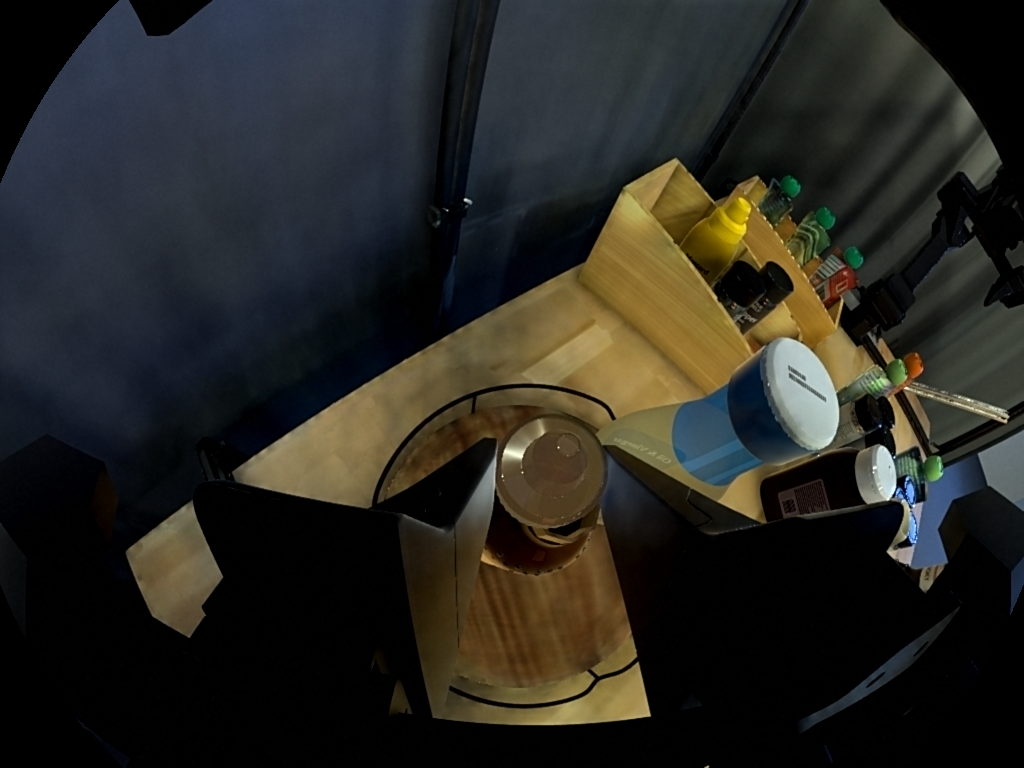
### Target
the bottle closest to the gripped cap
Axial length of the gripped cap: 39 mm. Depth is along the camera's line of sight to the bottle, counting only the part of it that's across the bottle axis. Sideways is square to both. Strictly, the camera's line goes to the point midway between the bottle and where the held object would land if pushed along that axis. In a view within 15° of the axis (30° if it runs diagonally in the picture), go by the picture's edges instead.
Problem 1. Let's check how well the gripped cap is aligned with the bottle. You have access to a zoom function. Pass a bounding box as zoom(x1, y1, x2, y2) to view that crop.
zoom(420, 390, 700, 670)
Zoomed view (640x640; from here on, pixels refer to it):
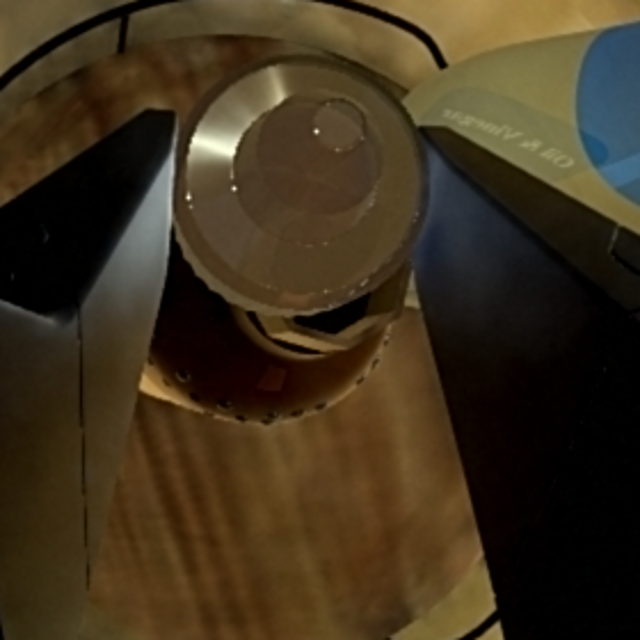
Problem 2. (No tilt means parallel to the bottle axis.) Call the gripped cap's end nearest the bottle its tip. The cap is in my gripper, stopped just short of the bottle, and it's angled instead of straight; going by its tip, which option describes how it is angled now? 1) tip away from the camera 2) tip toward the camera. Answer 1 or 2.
1
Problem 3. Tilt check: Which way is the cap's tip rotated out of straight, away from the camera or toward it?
The tip is rotated 9° away from the camera.
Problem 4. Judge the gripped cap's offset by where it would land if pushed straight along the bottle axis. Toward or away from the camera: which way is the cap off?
Toward the camera
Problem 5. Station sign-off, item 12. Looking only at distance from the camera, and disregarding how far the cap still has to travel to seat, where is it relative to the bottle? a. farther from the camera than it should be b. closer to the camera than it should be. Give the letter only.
b
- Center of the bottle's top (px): (339, 267)
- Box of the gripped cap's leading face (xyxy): [170, 90, 401, 317]
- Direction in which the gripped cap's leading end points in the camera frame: [-0.03, 0.41, 0.91]
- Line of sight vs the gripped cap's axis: 12°
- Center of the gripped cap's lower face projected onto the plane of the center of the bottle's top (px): (254, 224)
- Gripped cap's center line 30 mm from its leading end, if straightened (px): (369, 141)
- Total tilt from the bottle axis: 9°
